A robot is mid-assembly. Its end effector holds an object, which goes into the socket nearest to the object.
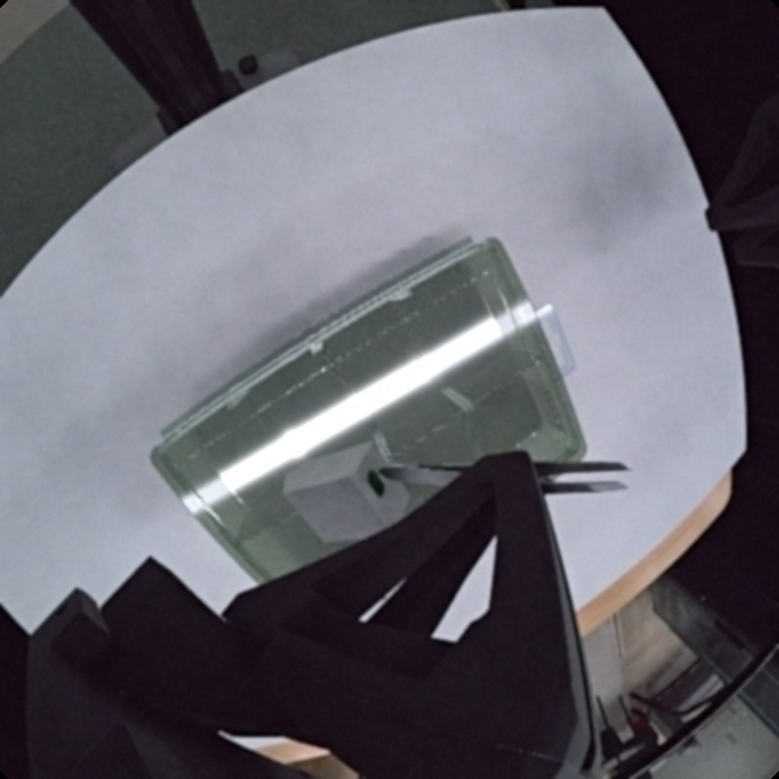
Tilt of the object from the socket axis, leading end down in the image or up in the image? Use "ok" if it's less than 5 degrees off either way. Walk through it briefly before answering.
Leading end at (380,471)
50 mm back along its center line: (493,476)
If it were straight, that would be at (506,436)
The difference has a component of 33.9 px down in the image
At about 3.3 px/mm, that's 33.9 / 3.3 = 10.3 mm
Its back end leans asin(10.3 / 50) = 12° that way, so its leading end points up in the image
Answer: up
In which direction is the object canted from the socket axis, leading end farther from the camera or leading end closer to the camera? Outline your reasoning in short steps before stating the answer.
If it were straight, the object would be seen about 56° from end-on
It's seen about 40° from end-on
Its back end leans 56 - 40 = 16° closer to the camera, so its leading end points farther from the camera
Answer: farther
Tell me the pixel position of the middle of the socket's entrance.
(376,483)
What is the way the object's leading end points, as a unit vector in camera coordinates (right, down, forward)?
[-0.66, 0.13, 0.74]
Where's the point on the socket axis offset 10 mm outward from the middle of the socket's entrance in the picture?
(397,478)
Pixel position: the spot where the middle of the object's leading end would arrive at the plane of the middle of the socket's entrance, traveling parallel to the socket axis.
(373,473)
